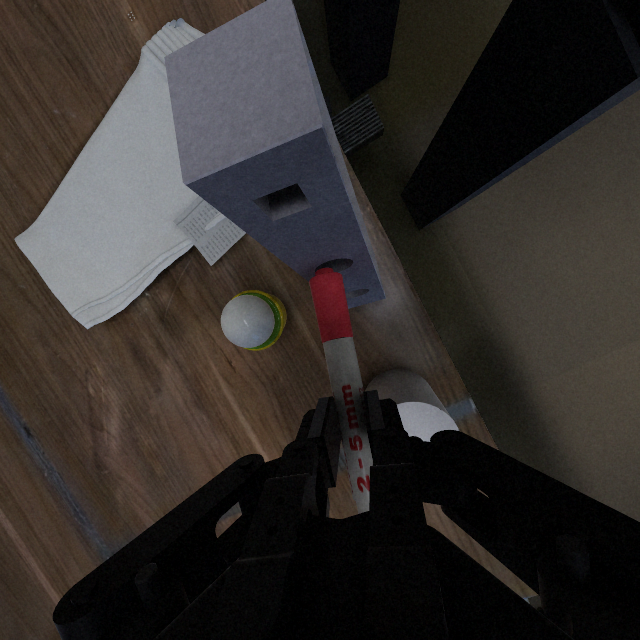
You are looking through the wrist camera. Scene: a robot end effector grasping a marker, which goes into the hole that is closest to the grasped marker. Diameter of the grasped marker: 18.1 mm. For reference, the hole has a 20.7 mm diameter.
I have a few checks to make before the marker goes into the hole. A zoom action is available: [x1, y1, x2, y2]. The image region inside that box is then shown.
[260, 220, 440, 400]
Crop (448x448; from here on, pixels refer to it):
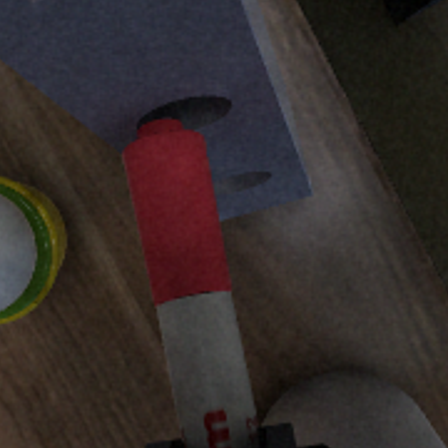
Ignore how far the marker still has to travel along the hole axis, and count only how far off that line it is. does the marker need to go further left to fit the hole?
no
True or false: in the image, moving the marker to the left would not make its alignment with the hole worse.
False
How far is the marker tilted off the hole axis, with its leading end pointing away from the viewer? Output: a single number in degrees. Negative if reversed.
+0.7
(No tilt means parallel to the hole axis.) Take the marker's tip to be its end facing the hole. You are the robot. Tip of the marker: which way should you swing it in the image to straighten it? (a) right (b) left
b
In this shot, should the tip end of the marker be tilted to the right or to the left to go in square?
It should be tilted to the left.
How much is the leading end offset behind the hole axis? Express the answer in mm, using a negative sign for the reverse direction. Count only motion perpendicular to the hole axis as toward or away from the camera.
+1.5
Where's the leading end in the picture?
[159, 126]
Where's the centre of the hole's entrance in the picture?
[184, 116]
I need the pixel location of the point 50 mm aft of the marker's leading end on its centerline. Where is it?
[204, 355]
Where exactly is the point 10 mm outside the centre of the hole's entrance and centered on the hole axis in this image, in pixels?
[194, 160]
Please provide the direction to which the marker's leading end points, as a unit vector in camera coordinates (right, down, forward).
[-0.18, -0.96, 0.20]
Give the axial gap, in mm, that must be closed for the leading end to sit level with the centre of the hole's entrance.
0.2 mm
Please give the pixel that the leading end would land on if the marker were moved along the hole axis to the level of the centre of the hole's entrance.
[158, 125]
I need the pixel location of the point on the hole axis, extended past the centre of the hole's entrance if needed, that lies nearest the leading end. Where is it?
[184, 117]
